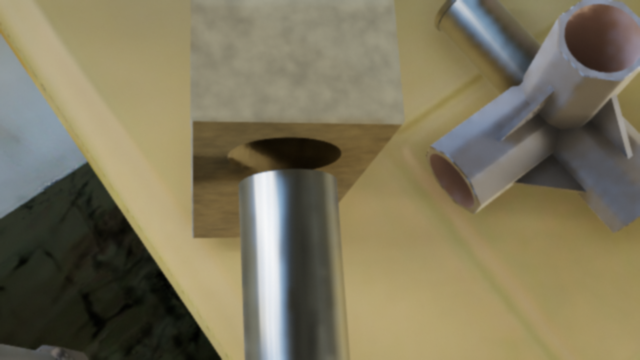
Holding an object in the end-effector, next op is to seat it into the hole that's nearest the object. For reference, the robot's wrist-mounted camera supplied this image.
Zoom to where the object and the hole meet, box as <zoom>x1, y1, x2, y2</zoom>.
<zoom>140, 40, 450, 350</zoom>
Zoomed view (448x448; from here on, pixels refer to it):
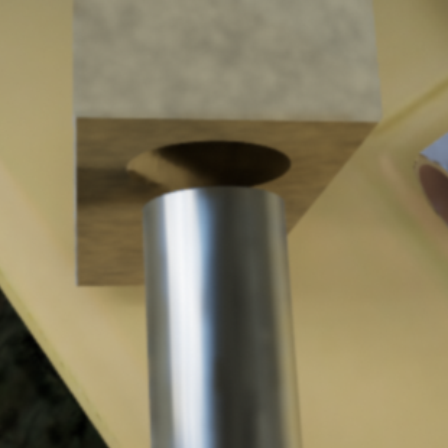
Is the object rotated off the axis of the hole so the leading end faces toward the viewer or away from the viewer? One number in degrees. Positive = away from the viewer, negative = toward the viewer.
-0.2
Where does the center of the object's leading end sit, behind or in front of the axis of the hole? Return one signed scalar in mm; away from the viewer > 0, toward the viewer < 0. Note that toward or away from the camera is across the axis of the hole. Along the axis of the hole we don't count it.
3.7
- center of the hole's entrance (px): (209, 168)
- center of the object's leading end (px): (213, 205)
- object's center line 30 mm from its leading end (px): (224, 405)
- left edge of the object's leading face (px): (142, 209)
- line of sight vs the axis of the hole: 72.0 degrees
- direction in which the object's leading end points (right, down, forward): [-0.07, -0.96, 0.27]
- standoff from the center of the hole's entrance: 4.8 mm
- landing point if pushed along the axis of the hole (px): (212, 175)
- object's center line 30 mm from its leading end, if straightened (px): (221, 405)
